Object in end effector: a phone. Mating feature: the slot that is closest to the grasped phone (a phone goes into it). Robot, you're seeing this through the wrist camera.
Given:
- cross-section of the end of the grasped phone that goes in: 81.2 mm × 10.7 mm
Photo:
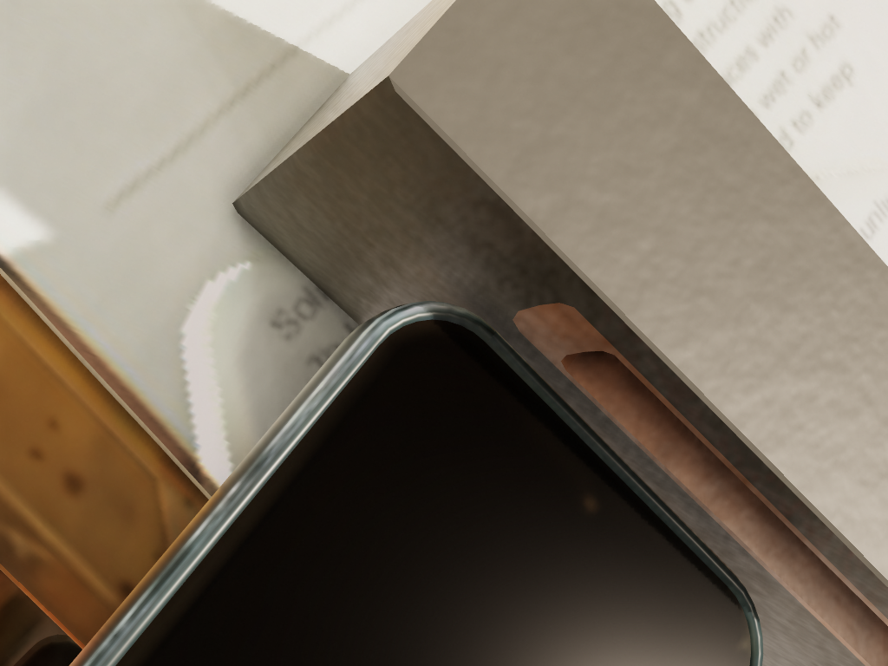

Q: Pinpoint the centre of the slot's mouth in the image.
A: (777, 547)
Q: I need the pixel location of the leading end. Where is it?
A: (604, 455)
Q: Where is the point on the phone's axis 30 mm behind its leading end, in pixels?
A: (492, 624)
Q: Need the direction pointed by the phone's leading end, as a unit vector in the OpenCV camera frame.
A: [0.57, -0.72, 0.41]
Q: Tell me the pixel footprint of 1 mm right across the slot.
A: 7.5
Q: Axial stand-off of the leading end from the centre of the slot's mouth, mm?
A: 3.0 mm
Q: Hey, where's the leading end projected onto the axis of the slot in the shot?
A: (767, 564)
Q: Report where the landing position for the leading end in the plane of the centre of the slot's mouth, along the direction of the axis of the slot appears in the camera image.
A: (614, 439)
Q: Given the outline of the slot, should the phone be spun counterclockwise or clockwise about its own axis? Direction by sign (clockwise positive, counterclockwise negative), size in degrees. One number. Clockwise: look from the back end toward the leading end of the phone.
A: 0
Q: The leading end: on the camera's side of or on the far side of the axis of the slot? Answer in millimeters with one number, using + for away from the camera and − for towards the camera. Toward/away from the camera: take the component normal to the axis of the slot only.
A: -2.1
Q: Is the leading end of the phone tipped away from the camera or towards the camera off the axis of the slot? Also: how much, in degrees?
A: Away, 5 deg
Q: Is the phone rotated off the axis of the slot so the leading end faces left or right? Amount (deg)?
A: Left, 1 deg
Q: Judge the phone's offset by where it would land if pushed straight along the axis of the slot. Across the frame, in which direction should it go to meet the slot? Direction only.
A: right
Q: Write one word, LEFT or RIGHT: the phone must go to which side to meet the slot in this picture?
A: RIGHT
